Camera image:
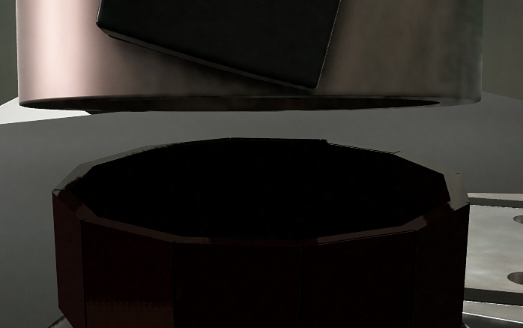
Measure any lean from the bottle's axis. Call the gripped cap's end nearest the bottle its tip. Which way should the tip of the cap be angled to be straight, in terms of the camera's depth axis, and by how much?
Away from the camera, 13°
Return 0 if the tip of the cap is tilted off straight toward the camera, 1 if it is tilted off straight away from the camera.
0
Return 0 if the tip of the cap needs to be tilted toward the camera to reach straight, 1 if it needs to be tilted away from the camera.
1
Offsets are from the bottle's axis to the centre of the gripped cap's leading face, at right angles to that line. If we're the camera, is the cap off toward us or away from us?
away from us
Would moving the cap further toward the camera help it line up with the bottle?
Yes
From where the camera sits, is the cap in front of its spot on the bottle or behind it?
behind
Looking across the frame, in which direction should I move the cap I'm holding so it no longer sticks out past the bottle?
To the right.
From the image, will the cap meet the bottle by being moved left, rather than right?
No
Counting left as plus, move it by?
-1.5 mm
